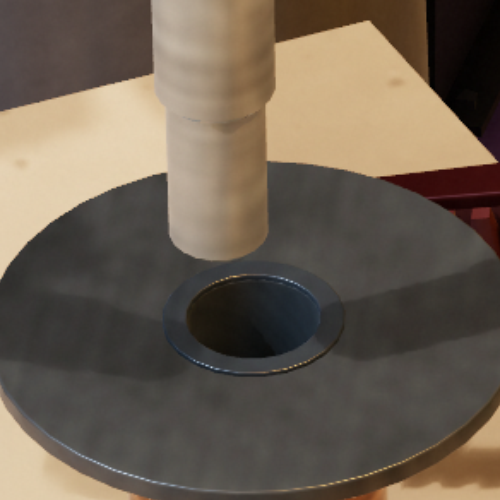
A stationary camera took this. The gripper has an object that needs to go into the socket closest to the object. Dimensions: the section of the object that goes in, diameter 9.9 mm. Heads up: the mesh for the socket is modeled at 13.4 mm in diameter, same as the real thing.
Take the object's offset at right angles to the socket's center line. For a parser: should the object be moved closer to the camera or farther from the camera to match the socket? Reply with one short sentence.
It should be moved farther from the camera.
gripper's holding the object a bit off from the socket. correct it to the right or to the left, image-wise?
to the right
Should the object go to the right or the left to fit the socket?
It should go to the right.
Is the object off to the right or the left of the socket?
It's off to the left.
